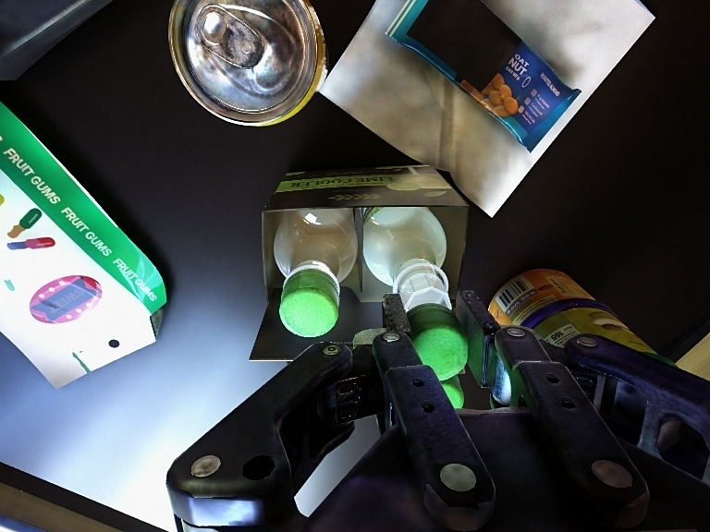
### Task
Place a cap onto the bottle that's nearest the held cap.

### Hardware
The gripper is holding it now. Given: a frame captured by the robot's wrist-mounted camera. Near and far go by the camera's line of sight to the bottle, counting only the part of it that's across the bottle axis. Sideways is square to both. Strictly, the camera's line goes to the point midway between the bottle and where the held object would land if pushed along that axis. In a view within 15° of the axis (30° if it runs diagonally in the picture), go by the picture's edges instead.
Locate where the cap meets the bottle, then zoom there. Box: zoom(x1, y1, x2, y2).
zoom(370, 260, 490, 380)
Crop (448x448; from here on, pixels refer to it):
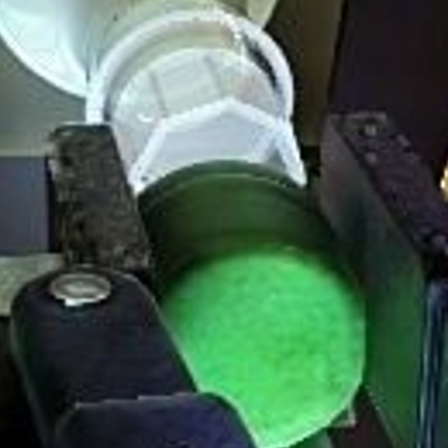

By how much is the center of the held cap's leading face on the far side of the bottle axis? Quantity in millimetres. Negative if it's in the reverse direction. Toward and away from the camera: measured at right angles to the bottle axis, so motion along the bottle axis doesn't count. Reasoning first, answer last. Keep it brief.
Leading end at (218, 268), bottle at (217, 177)
Gap along the axis ≈ 13.0 mm
Pushed straight on, it lands at (196, 205)
Its miss has a component of 19.1 px further from the camera
Scale that way ≈ 7.32 px/mm
Offset = 19.1 / 7.32 = 2.6 mm
So: 2.6

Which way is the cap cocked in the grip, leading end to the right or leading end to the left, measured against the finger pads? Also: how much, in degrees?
0°

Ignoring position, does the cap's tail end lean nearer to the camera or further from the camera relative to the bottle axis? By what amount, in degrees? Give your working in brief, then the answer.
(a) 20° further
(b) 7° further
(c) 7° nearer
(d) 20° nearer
If it were straight, the cap would be seen about 36° from end-on
It's seen about 29° from end-on
Its tail end leans 36 - 29 = 7° nearer to the camera, so its leading end points further from the camera
So: c
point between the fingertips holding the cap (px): (218, 199)
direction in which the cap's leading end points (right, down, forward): [-0.01, -0.31, 0.95]
